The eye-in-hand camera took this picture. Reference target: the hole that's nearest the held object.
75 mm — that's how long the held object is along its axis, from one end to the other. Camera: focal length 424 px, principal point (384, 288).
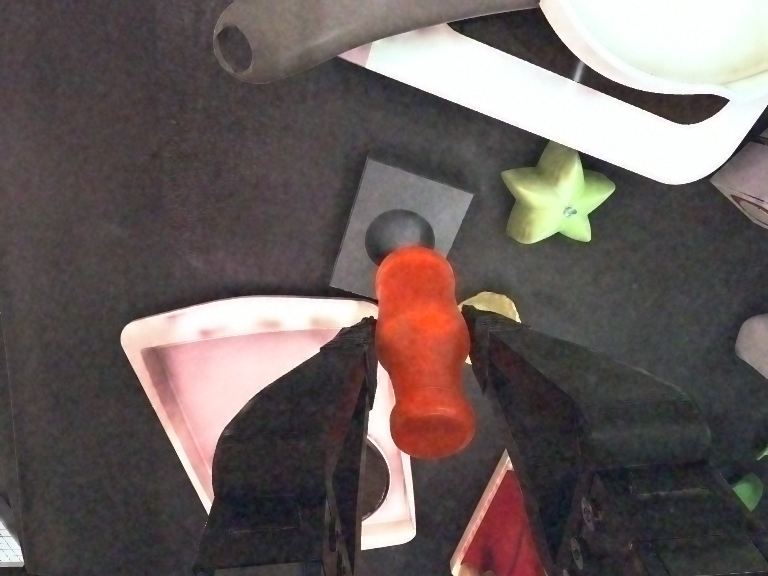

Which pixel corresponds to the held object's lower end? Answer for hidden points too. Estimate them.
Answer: (414, 278)
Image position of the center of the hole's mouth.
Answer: (399, 242)
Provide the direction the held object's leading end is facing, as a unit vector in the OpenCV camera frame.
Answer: [-0.01, -0.53, 0.85]
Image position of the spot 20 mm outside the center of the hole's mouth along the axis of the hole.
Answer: (401, 261)
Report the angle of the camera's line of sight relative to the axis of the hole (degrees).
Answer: 22°
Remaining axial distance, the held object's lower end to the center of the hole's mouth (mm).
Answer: 29.8 mm
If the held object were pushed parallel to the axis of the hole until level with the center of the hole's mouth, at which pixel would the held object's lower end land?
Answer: (410, 248)
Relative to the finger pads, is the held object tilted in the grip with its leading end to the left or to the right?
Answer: Right
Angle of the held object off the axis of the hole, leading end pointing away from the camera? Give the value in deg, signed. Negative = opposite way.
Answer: -4
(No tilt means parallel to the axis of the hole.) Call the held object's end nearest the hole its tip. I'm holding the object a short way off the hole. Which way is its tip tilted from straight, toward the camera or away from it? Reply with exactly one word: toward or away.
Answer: toward
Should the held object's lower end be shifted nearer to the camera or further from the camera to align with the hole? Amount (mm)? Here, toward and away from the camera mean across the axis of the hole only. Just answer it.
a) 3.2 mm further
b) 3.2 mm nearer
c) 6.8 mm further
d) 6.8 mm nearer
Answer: b
